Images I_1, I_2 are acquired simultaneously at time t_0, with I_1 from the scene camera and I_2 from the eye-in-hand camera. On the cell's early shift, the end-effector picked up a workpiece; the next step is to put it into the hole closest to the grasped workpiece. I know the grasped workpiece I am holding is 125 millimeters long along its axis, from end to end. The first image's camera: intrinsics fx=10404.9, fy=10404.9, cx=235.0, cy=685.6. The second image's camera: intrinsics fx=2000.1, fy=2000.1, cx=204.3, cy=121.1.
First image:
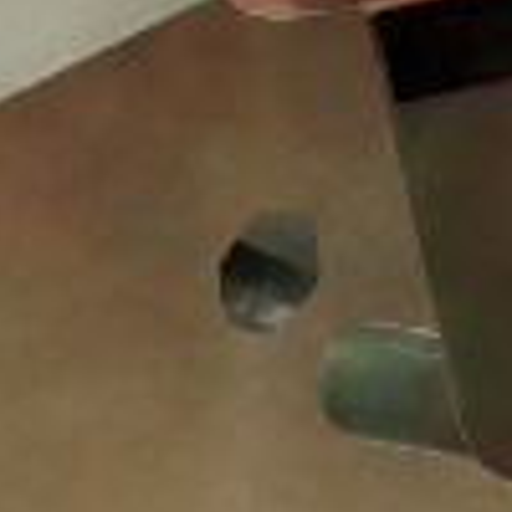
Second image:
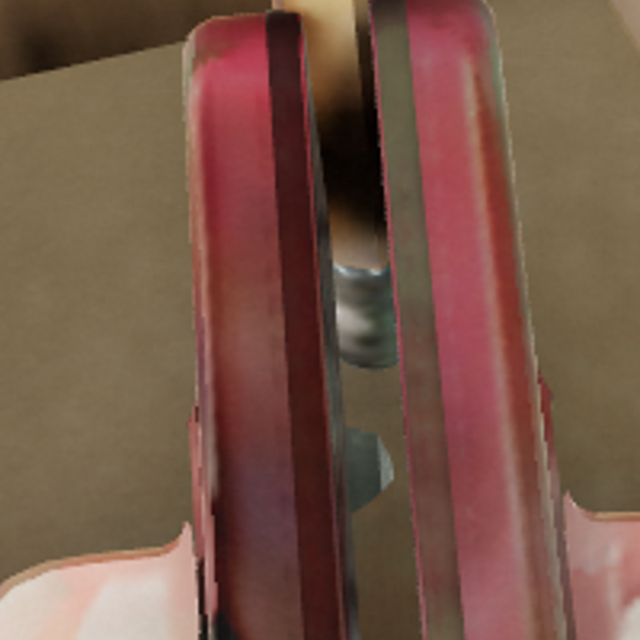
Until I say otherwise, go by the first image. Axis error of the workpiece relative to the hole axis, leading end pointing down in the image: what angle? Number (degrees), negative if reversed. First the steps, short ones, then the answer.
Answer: Leading end at (355, 379)
10 mm back along its center line: (472, 399)
If it were straight, that would be at (470, 431)
The difference has a component of 29.6 px up in the image
At about 17.89 px/mm, that's 29.6 / 17.89 = 1.7 mm
Its rear end leans asin(1.7 / 10) = 10° that way, so its leading end points down in the image
So: +10

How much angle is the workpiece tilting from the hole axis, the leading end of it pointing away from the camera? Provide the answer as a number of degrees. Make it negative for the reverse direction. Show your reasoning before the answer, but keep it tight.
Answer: Leading end at (355, 379)
10 mm back along its center line: (472, 399)
If it were straight, that would be at (470, 431)
The difference has a component of 9.4 px toward the camera
At about 12.43 px/mm, that's 9.4 / 12.43 = 0.8 mm
Its rear end leans asin(0.8 / 10) = 5° that way, so its leading end points away from the camera
So: +5

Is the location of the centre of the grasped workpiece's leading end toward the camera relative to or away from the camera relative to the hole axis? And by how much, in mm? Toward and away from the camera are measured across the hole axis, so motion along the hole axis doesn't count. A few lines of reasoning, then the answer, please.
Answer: The first image: leading end at (355, 379), hole at (269, 271)
The second image: leading end at (373, 331), hole at (338, 468)
Let g be the gap along the axis, d the offset away from the first image's camera, and s the offset downward in the first image
s ≈ 3.6 mm
In the first image it looks 6.9 mm out along the axis: 0.7 g + 0.71 d = 6.9
In the second image it looks 3.3 mm across the axis (right is positive): -0.85 d + 0.53 s = 3.3
Solving: g = 11.5 mm, d = -1.6 mm
So: toward, 1.6 mm
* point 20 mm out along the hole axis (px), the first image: (498, 373)
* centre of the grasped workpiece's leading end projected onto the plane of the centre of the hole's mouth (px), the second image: (382, 439)
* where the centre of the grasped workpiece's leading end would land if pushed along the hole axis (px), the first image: (225, 320)

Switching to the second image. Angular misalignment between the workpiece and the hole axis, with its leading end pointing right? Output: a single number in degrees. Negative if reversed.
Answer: +1
